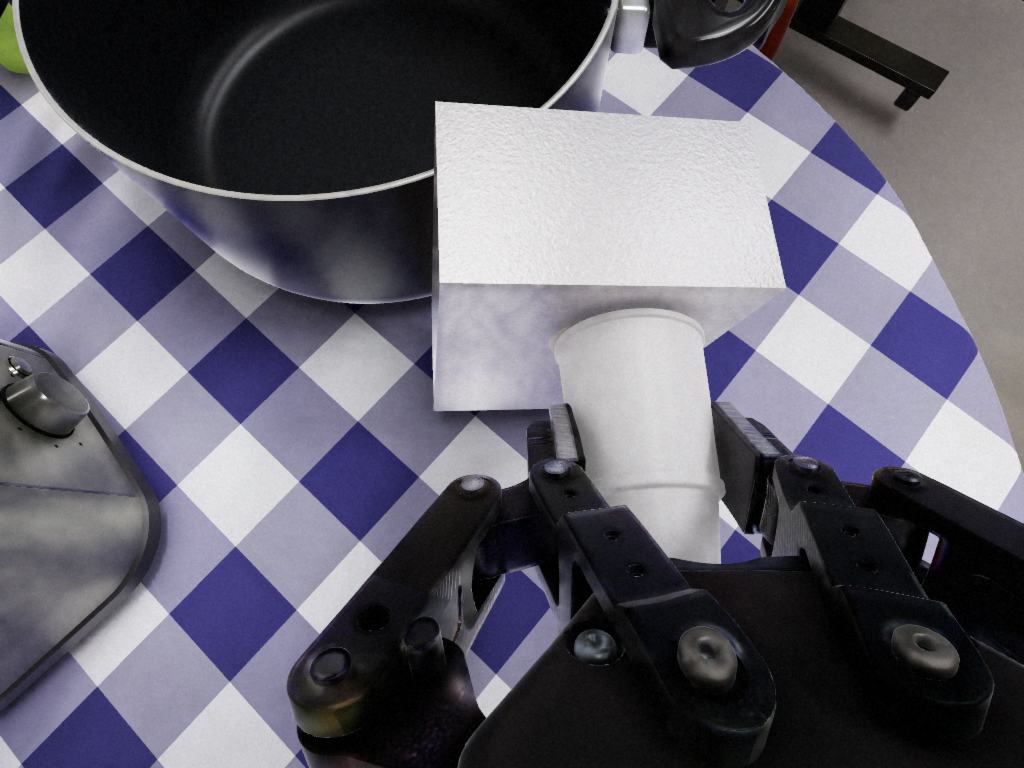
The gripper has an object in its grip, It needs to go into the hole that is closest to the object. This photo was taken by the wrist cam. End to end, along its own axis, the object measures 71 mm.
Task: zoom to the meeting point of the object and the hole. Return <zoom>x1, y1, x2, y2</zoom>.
<zoom>400, 140, 790, 530</zoom>
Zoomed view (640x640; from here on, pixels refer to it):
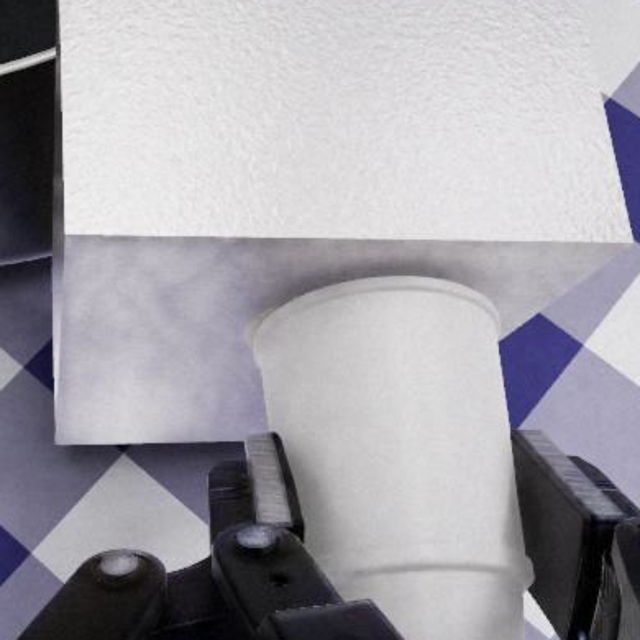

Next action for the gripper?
Tilt the object's back end 9° further from the camera, pivoting on its leading end. Move the object 2 mm to the left and 8 mm further from the camera. Then slide it straight in.

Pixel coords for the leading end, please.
x=373, y=337

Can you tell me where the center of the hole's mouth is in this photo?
x=364, y=327

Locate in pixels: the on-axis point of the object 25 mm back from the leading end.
x=389, y=459

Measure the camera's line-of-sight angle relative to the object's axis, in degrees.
62

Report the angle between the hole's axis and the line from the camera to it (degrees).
70

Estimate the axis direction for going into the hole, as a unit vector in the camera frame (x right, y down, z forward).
[-0.06, -0.96, 0.28]

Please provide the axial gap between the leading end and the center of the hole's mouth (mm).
5

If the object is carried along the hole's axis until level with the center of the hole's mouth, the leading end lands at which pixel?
x=370, y=312

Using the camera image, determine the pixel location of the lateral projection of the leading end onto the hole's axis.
x=367, y=351
